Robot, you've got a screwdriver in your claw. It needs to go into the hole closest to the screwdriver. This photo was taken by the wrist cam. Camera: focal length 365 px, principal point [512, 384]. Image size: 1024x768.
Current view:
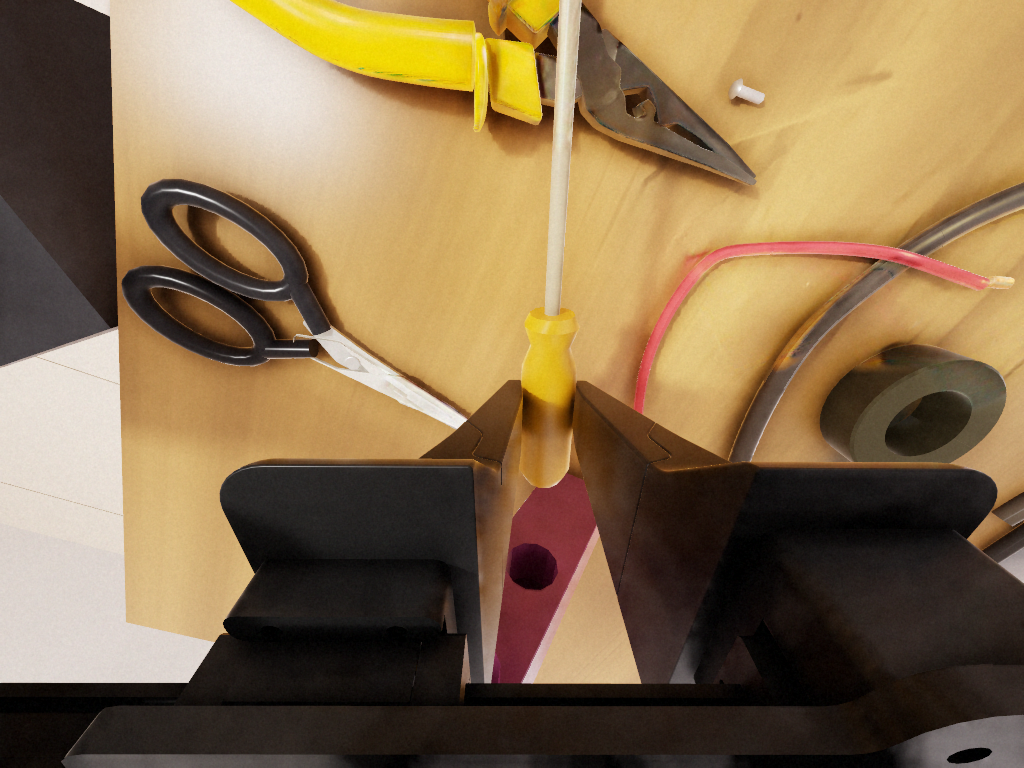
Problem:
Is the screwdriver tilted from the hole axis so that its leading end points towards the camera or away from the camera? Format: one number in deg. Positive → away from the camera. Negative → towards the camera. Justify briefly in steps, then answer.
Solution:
Leading end at [542, 477]
50 mm back along its center line: [550, 341]
If it were straight, that would be at [564, 339]
The difference has a component of 3.9 px towards the camera
At about 1.19 px/mm, that's 3.9 / 1.19 = 3.3 mm
Its rear end leans asin(3.3 / 50) = 4° that way, so its leading end points away from the camera
Answer: +4

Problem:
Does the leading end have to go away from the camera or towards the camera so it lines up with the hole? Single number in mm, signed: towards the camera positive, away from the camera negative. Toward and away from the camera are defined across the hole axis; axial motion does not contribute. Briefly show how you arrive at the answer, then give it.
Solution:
Leading end at [542, 477], hole at [531, 565]
Gap along the axis ≈ 34.3 mm
Pushed straight in, it lands at [531, 546]
Its miss has a component of 17.7 px away from the camera
Scale that way ≈ 2.29 px/mm
Offset = 17.7 / 2.29 = 7.7 mm
Answer: +7.7

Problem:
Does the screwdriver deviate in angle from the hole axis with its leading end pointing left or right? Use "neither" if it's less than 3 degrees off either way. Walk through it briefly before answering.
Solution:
Leading end at [542, 477]
50 mm back along its center line: [550, 341]
If it were straight, that would be at [564, 339]
The difference has a component of 13.2 px left
At about 3.63 px/mm, that's 13.2 / 3.63 = 3.6 mm
Its rear end leans asin(3.6 / 50) = 4° that way, so its leading end points right
Answer: Right
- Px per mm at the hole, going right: 2.8
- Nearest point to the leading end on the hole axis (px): [543, 493]
